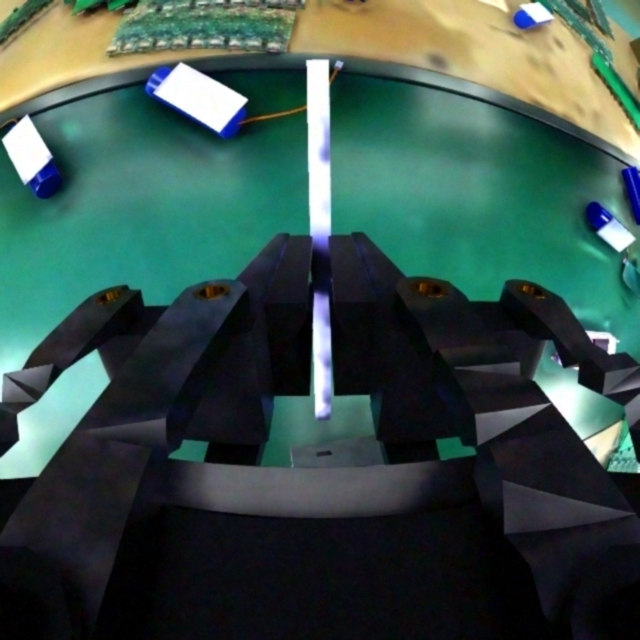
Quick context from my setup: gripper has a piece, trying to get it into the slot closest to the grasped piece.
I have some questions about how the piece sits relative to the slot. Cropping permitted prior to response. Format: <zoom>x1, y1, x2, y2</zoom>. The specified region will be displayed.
<zoom>240, 350, 380, 490</zoom>
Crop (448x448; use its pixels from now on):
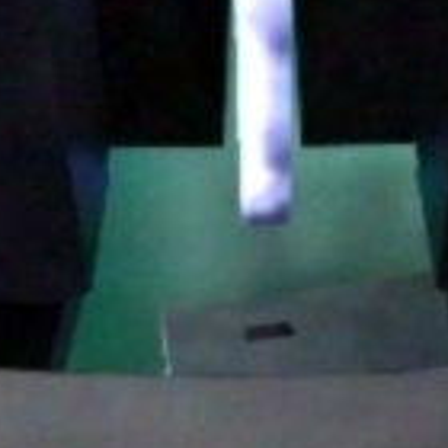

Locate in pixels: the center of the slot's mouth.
(269, 331)

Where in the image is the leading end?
(265, 220)

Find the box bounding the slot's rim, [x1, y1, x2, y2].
[243, 321, 294, 341]

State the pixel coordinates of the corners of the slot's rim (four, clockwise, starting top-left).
(243, 328), (290, 321), (294, 334), (246, 341)

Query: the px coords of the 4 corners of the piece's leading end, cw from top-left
(242, 216), (289, 215), (289, 225), (242, 225)

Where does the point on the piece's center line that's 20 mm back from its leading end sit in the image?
(264, 111)

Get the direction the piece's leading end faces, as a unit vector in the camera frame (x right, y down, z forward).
[0.01, 0.89, 0.46]

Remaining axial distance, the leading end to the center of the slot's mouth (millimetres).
23.2 mm

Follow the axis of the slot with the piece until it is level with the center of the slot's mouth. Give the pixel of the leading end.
(265, 322)

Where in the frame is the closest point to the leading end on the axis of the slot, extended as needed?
(269, 229)

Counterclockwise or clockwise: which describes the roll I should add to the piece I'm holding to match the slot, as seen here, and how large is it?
Counterclockwise, 10°.

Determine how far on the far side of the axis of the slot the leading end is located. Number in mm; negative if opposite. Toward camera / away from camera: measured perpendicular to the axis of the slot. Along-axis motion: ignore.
+1.8

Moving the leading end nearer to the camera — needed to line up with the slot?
yes

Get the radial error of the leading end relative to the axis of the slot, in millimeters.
1.9 mm
